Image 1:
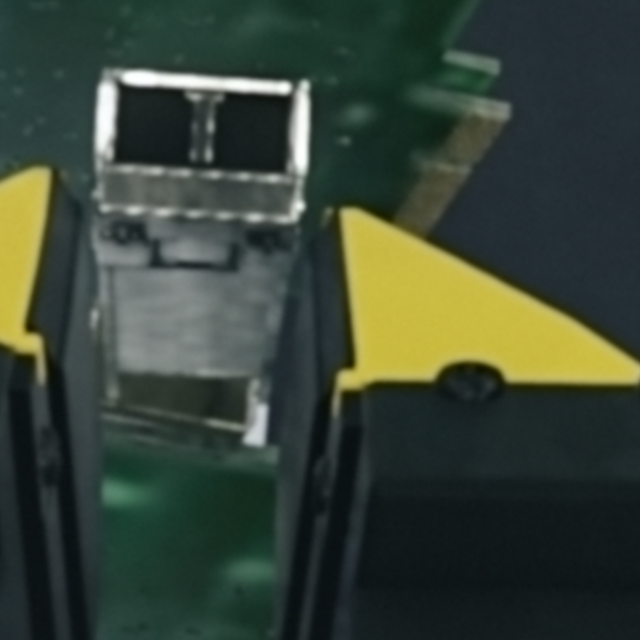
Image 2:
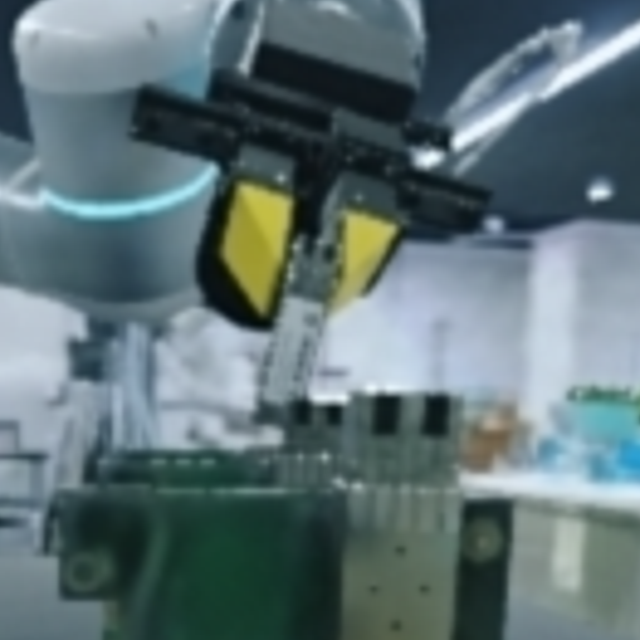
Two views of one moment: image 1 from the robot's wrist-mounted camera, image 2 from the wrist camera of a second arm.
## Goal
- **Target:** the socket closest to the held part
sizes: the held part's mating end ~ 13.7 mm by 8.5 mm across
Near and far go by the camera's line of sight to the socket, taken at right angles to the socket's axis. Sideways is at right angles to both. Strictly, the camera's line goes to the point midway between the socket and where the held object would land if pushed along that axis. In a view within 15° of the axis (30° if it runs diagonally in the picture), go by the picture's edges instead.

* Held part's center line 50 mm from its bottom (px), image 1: [200, 167]
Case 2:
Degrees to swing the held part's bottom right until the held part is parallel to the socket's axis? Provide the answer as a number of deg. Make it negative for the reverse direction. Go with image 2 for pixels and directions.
+12
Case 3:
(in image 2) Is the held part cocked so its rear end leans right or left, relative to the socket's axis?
Right
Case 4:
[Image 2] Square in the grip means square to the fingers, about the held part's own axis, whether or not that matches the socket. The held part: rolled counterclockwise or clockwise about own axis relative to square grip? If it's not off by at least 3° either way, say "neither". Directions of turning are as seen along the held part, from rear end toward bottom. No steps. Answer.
neither
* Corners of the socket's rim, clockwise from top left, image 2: [247, 443], [295, 444], [300, 446], [250, 444]
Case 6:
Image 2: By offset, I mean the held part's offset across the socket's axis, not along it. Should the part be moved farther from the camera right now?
No
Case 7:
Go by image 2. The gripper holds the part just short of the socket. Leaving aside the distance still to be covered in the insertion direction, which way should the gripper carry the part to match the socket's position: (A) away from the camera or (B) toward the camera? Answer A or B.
B
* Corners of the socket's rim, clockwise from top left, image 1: [99, 299], [254, 330], [247, 428], [88, 398]
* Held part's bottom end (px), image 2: [272, 429]
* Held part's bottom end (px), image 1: [190, 357]
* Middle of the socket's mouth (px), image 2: [273, 444]
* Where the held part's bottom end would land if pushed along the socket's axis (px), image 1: [176, 380]
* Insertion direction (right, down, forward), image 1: [-0.37, 0.48, 0.79]
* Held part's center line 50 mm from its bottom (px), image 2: [313, 268]
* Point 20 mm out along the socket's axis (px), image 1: [239, 254]
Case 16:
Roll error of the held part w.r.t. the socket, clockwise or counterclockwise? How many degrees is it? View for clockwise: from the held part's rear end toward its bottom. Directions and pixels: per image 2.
Counterclockwise, 3°
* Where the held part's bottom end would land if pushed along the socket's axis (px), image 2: [271, 444]
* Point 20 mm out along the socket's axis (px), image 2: [276, 374]
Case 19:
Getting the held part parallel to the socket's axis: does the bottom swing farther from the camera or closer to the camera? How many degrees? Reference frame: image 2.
Farther, 16°
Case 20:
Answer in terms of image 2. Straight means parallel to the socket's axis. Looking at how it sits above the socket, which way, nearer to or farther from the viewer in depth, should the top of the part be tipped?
Toward the viewer
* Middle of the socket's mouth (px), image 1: [173, 364]
